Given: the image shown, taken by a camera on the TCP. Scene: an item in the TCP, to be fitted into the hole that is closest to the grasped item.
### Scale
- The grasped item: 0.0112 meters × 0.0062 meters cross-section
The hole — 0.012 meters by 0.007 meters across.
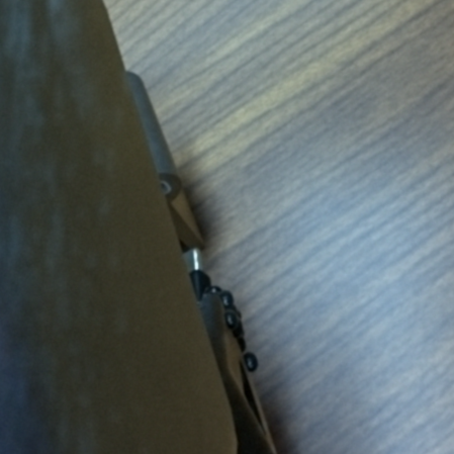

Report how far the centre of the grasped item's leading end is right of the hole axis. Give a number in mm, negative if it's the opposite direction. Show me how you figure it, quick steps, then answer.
Leading end at (187, 253), hole at (147, 195)
Gap along the axis ≈ 17.8 mm
Pushed straight in, it lands at (167, 198)
Its miss has a component of 17.6 px right
Scale that way ≈ 3.47 px/mm
Offset = 17.6 / 3.47 = 5.1 mm
So: 5.1
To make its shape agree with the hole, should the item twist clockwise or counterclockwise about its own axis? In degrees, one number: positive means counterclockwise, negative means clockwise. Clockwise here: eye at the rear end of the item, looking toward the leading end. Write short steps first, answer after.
Across its leading end, its midline runs from (175, 259) to (198, 247)
Matched to the hole, that would run from (173, 257) to (201, 249)
So it's rolled about 18° counterclockwise
So: -18
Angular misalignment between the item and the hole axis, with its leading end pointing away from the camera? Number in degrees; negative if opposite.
13
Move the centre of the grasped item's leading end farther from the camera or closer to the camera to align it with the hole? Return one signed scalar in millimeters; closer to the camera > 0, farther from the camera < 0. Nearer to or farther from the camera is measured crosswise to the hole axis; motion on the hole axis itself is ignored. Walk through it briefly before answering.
Leading end at (187, 253), hole at (147, 195)
Gap along the axis ≈ 17.8 mm
Pushed straight in, it lands at (167, 198)
Its miss has a component of 9.3 px farther from the camera
Scale that way ≈ 1.74 px/mm
Offset = 9.3 / 1.74 = 5.3 mm
So: 5.3
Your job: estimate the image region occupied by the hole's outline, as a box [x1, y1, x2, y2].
[123, 180, 170, 208]
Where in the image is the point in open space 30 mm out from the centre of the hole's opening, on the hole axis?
(181, 297)
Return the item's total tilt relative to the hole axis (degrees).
19
